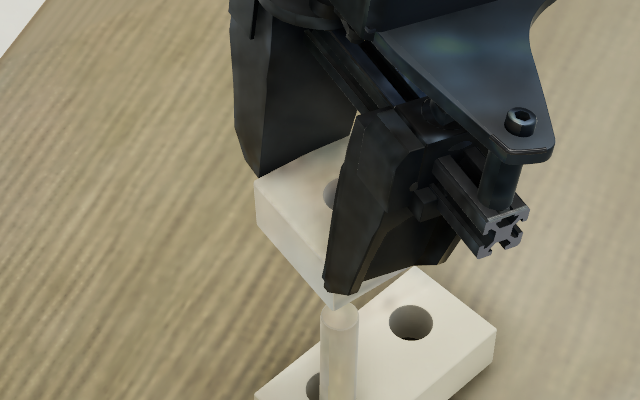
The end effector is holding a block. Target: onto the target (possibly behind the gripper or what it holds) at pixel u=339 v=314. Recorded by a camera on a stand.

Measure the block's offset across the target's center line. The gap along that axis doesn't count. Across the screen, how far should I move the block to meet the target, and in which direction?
1.4 mm to the left

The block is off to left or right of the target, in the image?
Right

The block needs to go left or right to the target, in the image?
Left

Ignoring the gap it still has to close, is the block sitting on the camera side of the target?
Yes

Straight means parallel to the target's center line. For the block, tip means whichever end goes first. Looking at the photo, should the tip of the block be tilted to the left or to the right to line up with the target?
To the left.
